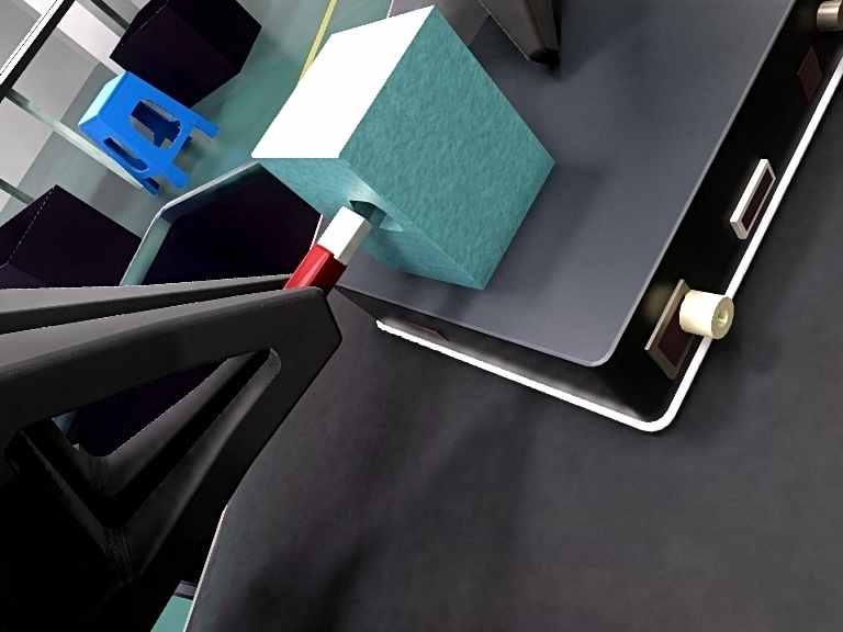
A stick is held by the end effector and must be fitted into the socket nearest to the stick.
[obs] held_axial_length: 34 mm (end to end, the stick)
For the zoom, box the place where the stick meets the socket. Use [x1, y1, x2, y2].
[280, 160, 430, 310]
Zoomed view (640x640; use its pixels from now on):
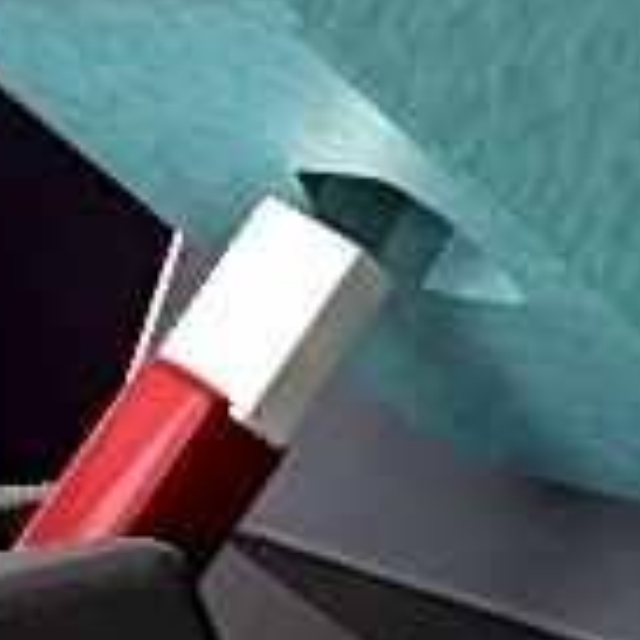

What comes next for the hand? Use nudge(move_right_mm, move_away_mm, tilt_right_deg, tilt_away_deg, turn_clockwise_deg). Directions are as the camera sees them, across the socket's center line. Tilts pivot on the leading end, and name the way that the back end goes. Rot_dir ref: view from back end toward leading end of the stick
nudge(3.2, -3.1, 3, -10, 0)
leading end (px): (333, 236)
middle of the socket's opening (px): (408, 237)
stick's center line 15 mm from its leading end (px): (165, 480)
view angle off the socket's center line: 74°
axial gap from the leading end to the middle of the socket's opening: 0.0012 m
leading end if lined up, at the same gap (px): (396, 257)
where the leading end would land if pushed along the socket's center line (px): (345, 216)
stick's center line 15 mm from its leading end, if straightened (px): (178, 484)
